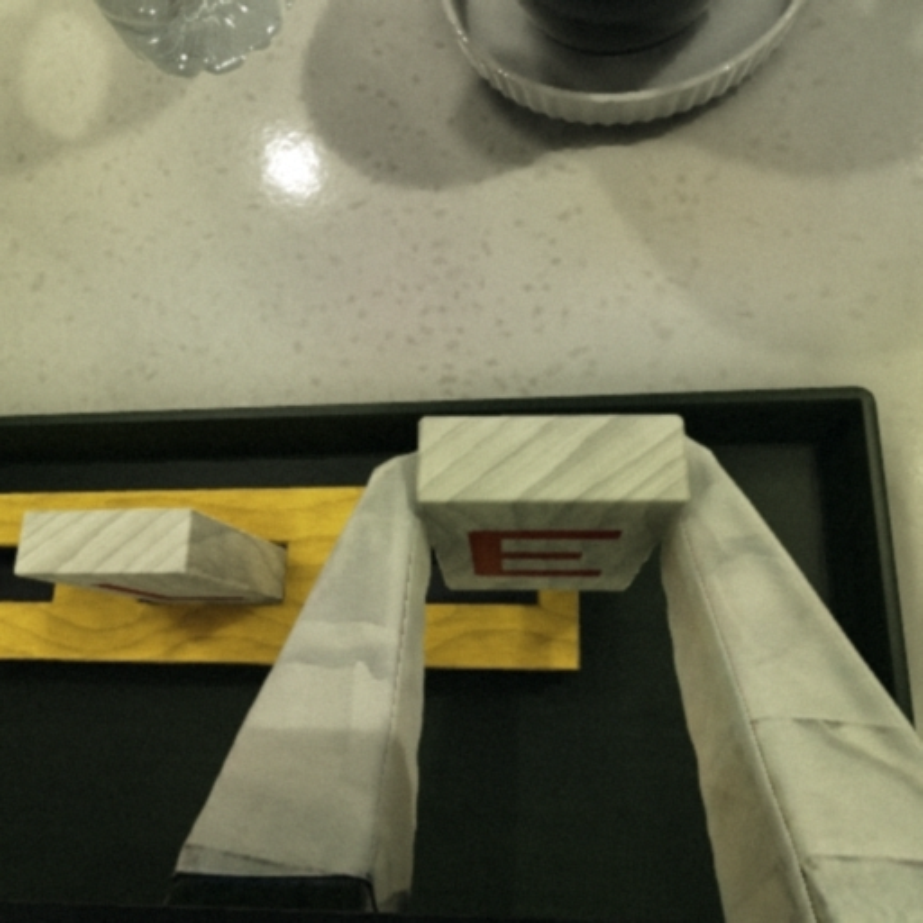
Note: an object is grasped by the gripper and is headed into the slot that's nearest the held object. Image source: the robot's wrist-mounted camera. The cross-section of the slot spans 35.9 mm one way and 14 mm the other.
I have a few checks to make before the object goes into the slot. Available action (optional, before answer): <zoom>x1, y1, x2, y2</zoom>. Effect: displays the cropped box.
<zoom>200, 340, 750, 890</zoom>
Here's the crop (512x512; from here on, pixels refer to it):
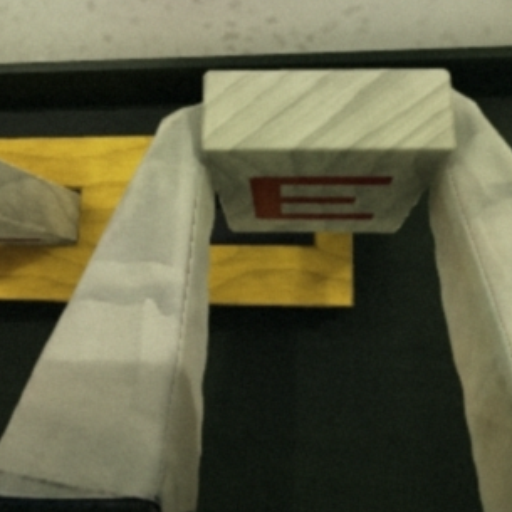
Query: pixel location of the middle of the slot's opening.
(238, 216)
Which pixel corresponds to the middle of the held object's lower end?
(312, 204)
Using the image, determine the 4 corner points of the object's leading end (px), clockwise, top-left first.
(231, 175), (394, 175), (397, 233), (229, 232)
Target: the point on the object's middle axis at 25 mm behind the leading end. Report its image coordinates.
(317, 170)
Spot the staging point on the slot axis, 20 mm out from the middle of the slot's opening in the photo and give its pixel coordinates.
(222, 203)
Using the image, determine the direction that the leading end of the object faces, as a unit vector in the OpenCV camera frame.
[0.05, 0.35, 0.94]
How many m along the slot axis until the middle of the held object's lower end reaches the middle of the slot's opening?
Can't tell exactly from nearly end-on: probably 0.017 to 0.035 m. A look from the side would help.
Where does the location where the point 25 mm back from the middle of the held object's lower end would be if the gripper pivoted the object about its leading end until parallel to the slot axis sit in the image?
(301, 182)
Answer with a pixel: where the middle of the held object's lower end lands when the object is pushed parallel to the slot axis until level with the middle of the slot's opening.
(319, 217)
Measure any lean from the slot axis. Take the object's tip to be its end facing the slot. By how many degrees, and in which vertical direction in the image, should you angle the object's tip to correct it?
5° up
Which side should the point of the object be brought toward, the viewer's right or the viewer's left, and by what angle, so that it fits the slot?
The viewer's right, 7°
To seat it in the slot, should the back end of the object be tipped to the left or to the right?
left
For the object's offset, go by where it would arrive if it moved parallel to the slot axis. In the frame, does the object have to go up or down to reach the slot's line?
It has to go up in the frame.
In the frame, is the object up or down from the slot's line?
It's down from the line in the frame.
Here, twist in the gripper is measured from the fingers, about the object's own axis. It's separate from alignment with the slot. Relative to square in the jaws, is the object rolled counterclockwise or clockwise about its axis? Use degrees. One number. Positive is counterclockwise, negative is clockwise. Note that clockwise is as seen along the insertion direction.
0
